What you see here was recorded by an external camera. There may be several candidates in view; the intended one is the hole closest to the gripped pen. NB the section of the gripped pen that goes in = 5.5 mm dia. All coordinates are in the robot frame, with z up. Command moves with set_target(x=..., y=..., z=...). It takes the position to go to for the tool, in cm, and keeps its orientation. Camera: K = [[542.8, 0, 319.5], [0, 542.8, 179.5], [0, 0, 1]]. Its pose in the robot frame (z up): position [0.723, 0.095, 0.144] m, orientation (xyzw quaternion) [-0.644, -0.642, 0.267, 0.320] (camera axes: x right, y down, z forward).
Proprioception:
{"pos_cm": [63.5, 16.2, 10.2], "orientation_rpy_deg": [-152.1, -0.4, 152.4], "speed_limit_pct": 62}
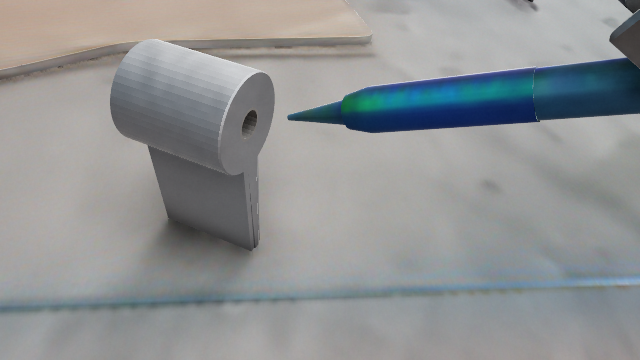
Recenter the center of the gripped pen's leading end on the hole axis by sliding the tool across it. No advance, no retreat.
set_target(x=63.5, y=16.2, z=9.5)
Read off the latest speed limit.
62%
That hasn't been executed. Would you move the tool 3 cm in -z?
set_target(x=63.5, y=16.2, z=7.2)
